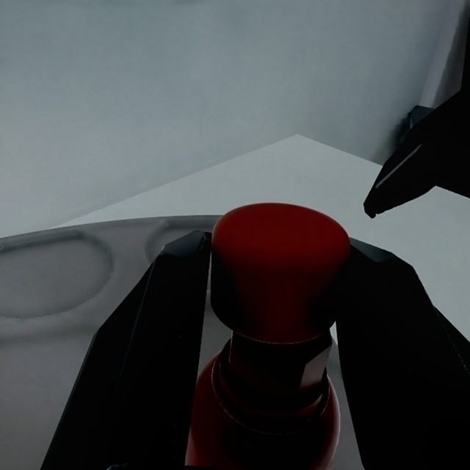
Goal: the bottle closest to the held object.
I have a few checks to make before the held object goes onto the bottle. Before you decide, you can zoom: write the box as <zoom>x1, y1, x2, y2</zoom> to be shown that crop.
<zoom>140, 190, 370, 420</zoom>
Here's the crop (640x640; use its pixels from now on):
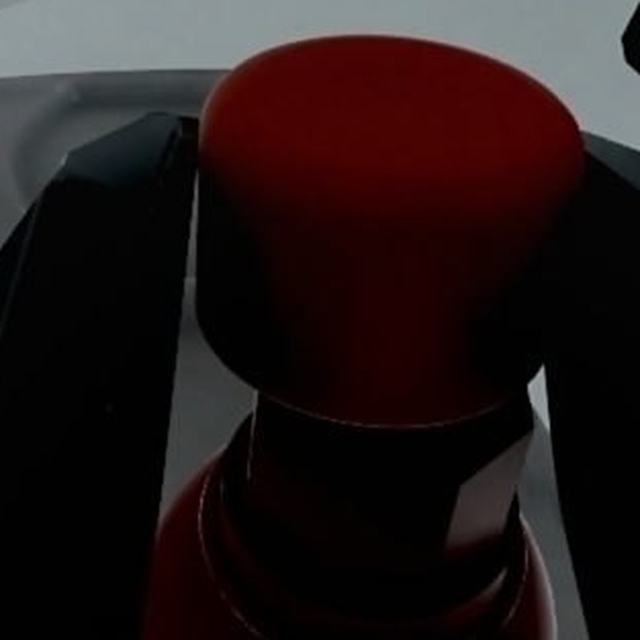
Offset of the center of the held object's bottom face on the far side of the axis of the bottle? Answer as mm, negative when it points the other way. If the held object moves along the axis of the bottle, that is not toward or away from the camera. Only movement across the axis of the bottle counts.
+1.8
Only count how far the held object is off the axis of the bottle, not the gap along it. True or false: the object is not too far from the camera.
False
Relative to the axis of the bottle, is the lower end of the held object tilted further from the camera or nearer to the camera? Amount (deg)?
Nearer, 6.3°
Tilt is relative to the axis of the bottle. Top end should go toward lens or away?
toward
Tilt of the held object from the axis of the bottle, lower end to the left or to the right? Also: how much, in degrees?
Right, 3.3°
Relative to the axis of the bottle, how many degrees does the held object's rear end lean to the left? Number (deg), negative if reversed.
+3.3
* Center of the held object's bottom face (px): (371, 309)
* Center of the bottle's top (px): (395, 369)
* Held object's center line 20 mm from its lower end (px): (394, 102)
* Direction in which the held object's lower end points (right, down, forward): [-0.05, 0.89, 0.46]
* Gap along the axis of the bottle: 4.6 mm
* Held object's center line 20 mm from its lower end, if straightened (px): (405, 118)
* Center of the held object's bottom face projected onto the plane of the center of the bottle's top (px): (364, 348)
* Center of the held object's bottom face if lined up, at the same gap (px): (402, 331)
